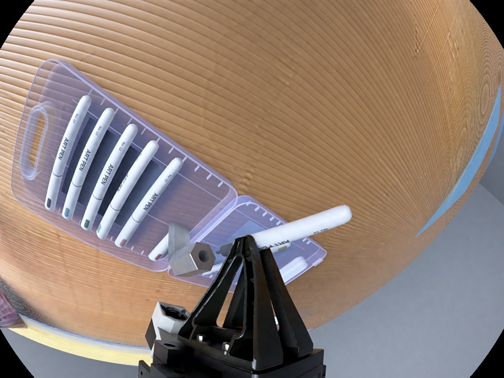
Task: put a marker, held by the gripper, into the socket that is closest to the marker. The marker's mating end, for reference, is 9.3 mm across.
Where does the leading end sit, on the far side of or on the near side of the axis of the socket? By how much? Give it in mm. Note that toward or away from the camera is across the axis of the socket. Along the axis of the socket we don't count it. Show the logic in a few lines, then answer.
Leading end at [216, 252], socket at [203, 256]
Gap along the axis ≈ 13.3 mm
Pushed straight in, it lands at [205, 256]
Its miss has a component of 1.8 px to the far side
Scale that way ≈ 0.91 px/mm
Offset = 1.8 / 0.91 = 2.0 mm
=> far side, 2.0 mm
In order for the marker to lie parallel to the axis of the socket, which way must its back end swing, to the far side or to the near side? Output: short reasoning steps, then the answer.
If it were straight, the marker would be seen about 45° from end-on
It's seen about 41° from end-on
Its back end leans 45 - 41 = 4° to the near side, so its leading end points to the far side
=> far side
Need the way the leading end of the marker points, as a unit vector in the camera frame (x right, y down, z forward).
[-0.76, 0.36, 0.55]
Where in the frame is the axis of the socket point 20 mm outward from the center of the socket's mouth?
[220, 250]
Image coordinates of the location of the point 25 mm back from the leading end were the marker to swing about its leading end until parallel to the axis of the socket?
[239, 243]
